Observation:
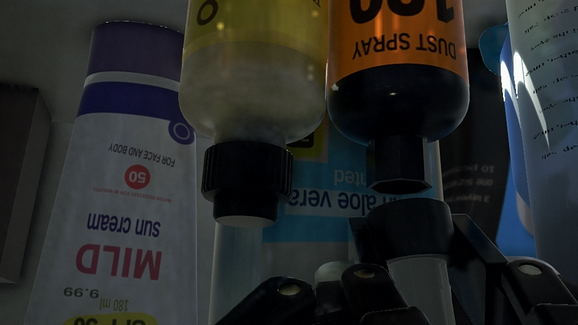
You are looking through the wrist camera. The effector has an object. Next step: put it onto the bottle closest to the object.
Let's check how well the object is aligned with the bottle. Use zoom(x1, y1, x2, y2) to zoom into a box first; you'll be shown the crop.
zoom(300, 95, 530, 325)
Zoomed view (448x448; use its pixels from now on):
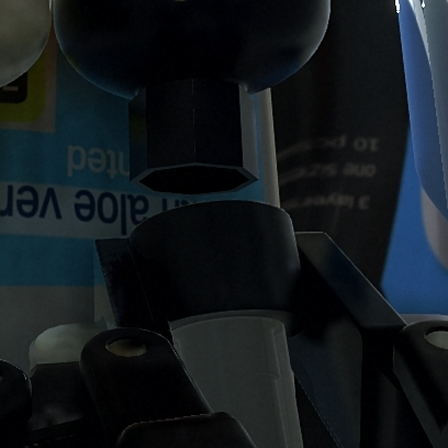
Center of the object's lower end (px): [208, 229]
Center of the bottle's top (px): [193, 180]
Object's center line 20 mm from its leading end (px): [227, 351]
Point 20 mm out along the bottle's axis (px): [198, 302]
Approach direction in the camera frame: [0.03, -0.95, 0.32]
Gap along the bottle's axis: 8.2 mm
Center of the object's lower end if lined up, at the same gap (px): [195, 229]
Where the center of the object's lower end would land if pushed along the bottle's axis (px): [206, 180]
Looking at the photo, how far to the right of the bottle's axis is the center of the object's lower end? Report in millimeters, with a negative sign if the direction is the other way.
+2.0
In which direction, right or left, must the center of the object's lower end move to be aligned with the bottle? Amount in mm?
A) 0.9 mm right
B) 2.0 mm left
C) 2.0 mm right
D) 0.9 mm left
B
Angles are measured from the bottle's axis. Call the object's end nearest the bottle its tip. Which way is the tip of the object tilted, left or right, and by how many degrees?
Left, 6 degrees
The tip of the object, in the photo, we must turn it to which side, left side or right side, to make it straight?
right
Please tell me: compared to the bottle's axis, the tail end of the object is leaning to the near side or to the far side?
Near side
